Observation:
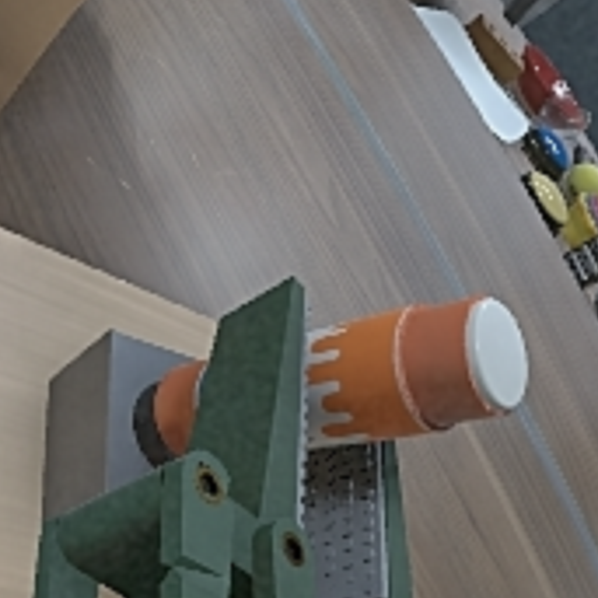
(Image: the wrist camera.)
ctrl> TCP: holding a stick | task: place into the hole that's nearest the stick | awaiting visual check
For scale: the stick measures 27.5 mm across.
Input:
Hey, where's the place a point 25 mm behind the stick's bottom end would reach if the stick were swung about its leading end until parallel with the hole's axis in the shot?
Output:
[250, 378]
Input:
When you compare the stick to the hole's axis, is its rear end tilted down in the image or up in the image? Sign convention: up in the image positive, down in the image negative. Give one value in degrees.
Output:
-14
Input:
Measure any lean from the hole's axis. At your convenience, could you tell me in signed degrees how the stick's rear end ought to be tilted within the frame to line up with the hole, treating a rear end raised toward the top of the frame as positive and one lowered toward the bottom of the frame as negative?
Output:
+14°
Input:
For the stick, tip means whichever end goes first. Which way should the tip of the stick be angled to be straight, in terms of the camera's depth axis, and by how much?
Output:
Toward the camera, 4°
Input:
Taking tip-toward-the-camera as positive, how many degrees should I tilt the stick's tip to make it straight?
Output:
4 degrees
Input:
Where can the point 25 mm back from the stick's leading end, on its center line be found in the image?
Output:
[256, 401]
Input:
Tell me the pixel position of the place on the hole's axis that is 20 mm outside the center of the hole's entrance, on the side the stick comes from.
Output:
[223, 405]
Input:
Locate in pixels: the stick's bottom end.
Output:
[192, 412]
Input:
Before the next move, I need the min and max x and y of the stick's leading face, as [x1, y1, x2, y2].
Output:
[153, 364, 228, 461]
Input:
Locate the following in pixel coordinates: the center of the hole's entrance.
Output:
[178, 431]
